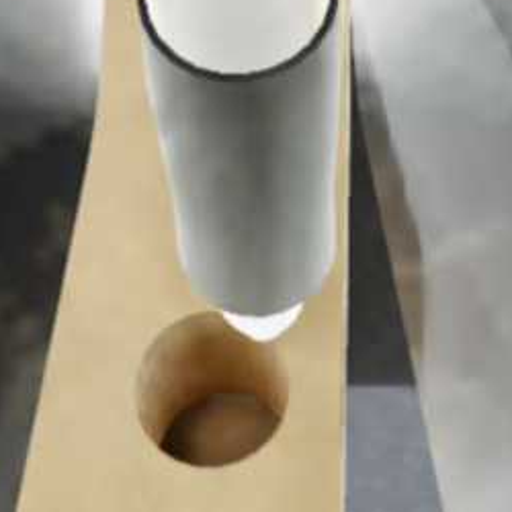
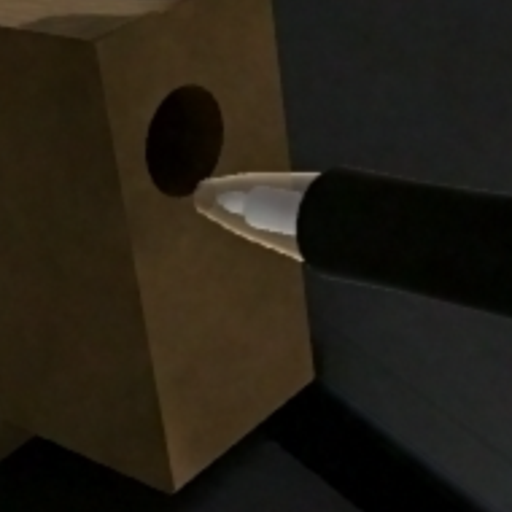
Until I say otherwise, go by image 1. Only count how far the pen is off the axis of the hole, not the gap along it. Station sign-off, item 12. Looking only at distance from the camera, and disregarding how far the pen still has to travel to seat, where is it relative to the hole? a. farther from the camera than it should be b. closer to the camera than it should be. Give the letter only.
a
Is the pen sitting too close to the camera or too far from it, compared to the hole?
Too far
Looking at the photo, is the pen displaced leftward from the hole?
No
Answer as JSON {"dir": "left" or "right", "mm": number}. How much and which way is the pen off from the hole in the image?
{"dir": "right", "mm": 5.0}
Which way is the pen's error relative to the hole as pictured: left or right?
Right
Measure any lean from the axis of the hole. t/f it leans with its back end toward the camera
true
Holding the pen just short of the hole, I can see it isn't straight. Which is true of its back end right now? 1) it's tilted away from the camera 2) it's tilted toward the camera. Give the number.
2
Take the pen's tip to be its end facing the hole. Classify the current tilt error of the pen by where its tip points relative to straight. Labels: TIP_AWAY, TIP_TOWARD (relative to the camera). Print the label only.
TIP_AWAY
